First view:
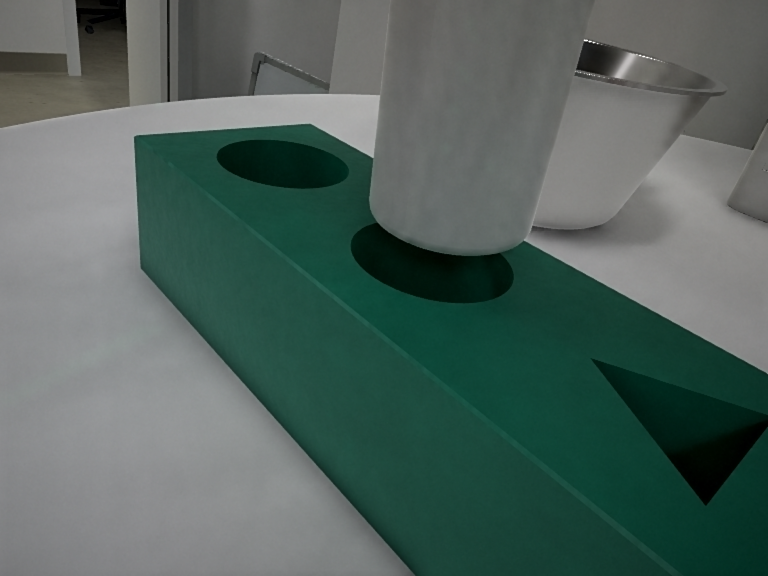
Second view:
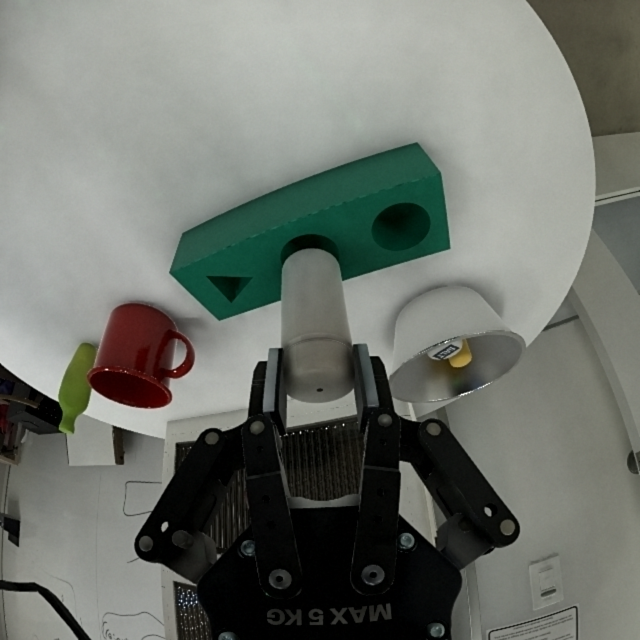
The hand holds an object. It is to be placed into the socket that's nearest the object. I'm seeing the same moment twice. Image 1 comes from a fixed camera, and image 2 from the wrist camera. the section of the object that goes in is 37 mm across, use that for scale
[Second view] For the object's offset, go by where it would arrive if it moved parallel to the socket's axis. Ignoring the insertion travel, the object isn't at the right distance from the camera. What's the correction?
Bring it closer to the camera.
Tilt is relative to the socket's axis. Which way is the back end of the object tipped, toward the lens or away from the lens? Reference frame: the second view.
Toward the lens
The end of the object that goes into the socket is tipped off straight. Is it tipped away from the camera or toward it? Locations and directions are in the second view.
away
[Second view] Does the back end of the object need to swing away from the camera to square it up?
Yes
